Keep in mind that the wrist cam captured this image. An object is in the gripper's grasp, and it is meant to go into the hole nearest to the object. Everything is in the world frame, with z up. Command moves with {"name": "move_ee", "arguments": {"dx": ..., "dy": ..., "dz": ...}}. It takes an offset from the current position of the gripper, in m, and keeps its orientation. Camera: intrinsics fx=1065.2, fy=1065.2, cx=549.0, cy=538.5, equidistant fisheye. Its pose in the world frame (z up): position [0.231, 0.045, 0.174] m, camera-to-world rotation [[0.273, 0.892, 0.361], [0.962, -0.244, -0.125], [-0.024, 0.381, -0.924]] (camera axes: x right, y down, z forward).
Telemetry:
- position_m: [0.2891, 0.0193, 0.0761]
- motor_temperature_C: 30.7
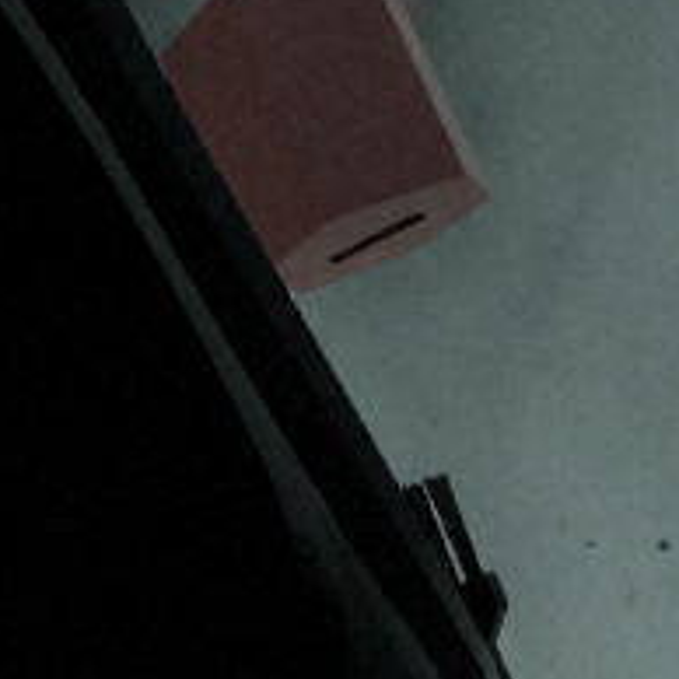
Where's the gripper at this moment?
[0.2891, 0.0193, 0.0761]

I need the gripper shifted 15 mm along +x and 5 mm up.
{"name": "move_ee", "arguments": {"dx": 0.0150, "dy": 0.0000, "dz": 0.0050}}
